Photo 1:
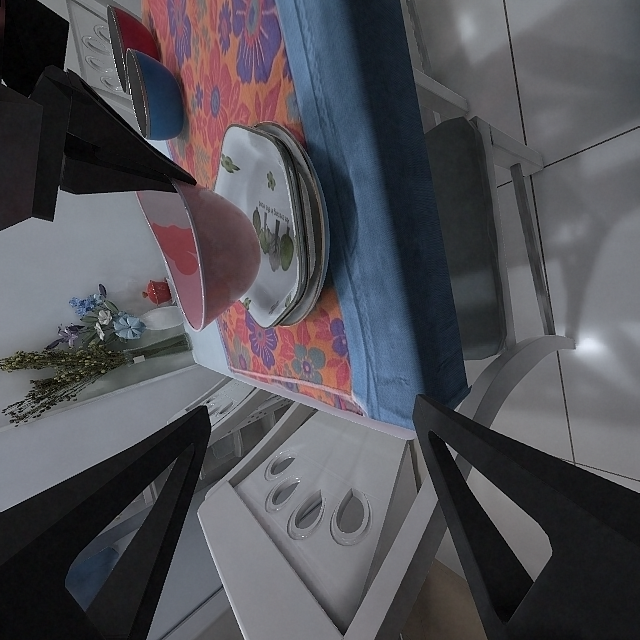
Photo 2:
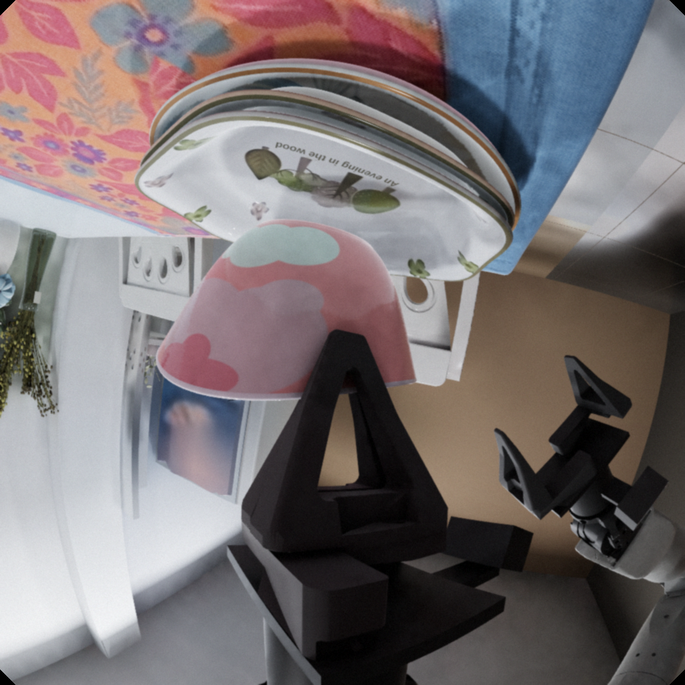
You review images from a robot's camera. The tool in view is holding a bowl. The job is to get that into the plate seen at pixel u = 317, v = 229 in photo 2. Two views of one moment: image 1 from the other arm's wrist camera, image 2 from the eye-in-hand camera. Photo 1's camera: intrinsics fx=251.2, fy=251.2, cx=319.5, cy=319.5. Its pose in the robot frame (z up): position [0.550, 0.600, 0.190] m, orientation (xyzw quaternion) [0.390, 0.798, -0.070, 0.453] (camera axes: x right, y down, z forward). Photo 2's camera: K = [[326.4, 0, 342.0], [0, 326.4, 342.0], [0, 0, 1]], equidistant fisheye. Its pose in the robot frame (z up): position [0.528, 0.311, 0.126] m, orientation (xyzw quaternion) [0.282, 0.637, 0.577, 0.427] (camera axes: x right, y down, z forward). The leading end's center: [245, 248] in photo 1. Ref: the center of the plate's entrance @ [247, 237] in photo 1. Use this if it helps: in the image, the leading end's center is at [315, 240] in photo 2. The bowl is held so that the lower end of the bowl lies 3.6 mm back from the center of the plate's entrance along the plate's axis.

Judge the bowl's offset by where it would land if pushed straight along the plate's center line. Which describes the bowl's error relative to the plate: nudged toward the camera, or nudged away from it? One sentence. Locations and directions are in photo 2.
It's nudged away from the camera.

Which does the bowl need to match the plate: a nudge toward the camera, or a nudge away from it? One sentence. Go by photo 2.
It needs a nudge toward the camera.

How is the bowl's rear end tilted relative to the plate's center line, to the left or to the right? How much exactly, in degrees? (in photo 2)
Right, 1°
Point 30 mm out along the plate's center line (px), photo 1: [219, 238]
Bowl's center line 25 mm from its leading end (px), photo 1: [222, 250]
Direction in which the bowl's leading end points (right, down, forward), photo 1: [0.77, -0.25, 0.59]
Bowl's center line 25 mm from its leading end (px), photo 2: [305, 282]
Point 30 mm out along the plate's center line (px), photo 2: [304, 282]
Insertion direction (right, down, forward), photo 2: [0.22, -0.98, -0.03]
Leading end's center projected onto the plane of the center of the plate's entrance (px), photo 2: [316, 234]
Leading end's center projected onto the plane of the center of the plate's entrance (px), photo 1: [248, 248]
